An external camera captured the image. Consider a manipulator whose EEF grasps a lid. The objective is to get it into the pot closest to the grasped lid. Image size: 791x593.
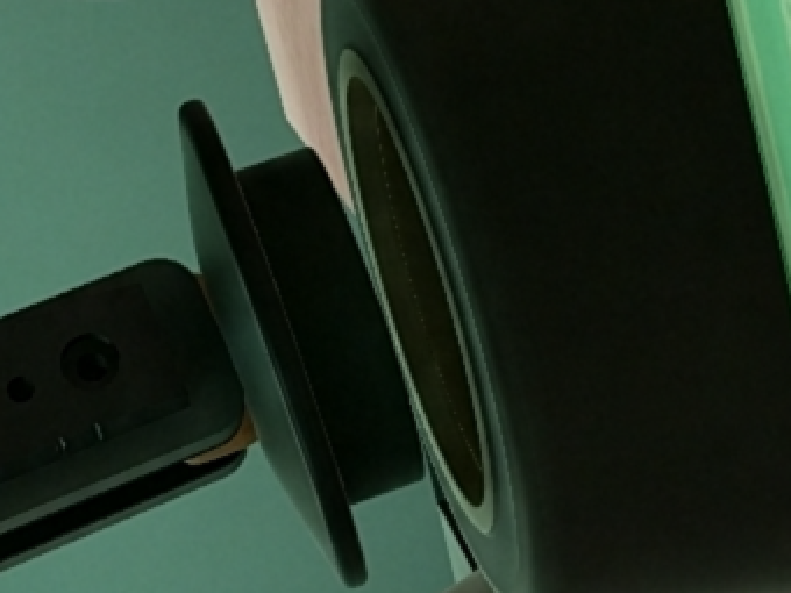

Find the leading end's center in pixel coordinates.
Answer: (366, 313)
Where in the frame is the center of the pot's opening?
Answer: (412, 293)
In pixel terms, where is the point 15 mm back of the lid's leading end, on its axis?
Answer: (247, 354)
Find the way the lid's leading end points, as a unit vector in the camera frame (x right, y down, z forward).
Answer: [0.94, -0.33, 0.05]
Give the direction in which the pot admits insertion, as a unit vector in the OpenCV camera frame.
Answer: [0.96, -0.28, 0.07]
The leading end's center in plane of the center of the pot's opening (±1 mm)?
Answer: No
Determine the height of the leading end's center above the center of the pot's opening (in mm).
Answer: 6.2 mm
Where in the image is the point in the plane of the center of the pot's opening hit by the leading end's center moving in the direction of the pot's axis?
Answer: (416, 299)
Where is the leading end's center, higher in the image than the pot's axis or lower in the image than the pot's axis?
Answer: Lower
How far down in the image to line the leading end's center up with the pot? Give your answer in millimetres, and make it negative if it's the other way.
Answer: -0.8
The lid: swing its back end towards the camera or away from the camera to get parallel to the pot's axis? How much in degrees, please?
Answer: Towards, 1°
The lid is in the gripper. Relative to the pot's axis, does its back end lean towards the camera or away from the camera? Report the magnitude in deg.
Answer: Away, 1°
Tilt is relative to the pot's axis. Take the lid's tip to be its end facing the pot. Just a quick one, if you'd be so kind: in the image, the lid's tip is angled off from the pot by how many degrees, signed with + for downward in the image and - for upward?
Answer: -3°
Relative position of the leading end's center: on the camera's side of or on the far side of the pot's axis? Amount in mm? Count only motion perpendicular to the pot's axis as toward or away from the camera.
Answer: Camera's side, 2.0 mm
